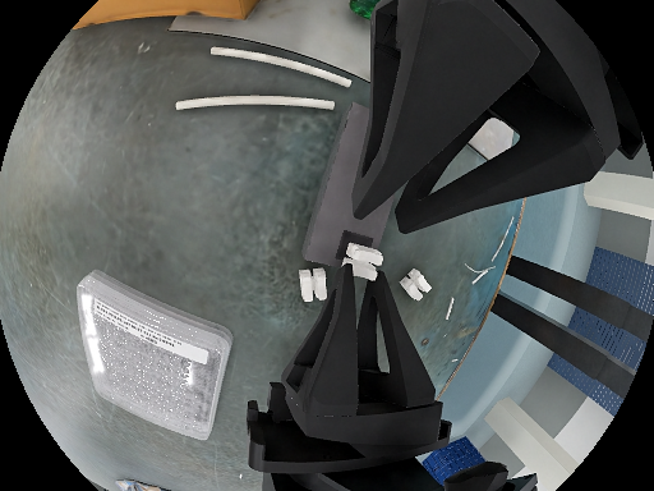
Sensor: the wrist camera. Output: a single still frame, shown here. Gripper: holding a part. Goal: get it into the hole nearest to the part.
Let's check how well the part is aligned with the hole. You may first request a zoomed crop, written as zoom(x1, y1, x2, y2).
zoom(290, 180, 420, 310)
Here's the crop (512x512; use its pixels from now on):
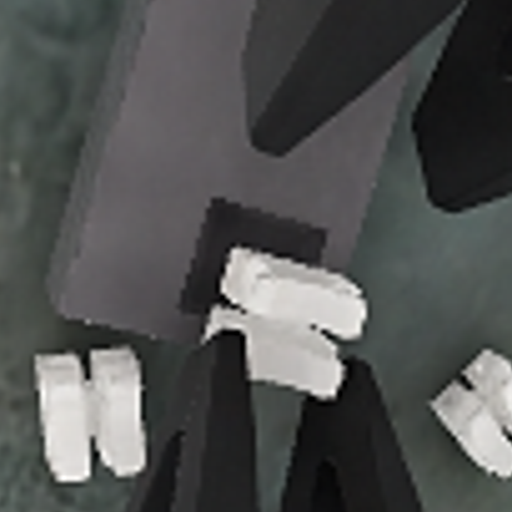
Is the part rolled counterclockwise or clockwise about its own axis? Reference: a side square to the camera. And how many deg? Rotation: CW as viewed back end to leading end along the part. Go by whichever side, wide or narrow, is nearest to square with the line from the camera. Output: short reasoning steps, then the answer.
Across its leading end, its midline runs from [253, 360] to [288, 260]
Square to the camera, that would run from [233, 349] to [308, 272]
So it's rolled about 27° counterclockwise
So: counterclockwise, 27 degrees
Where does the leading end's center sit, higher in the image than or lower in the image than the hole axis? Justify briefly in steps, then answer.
Leading end at [270, 311], hole at [254, 270]
Gap along the axis ≈ 2.6 mm
Pushed straight in, it lands at [265, 306]
Its miss has a component of 37.2 px down in the image
Scale that way ≈ 6.08 px/mm
Offset = 37.2 / 6.08 = 6.1 mm
So: lower
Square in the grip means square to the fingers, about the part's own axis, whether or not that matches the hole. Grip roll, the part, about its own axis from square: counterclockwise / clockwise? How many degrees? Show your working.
Across its leading end, its midline runs from [253, 360] to [288, 260]
Square in the fingers, that would run from [254, 360] to [288, 260]
So it's rolled about 0°
So: 0 degrees
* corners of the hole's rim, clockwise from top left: [211, 196], [329, 230], [294, 338], [176, 310]
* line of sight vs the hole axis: 23 degrees
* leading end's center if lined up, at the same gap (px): [259, 274]
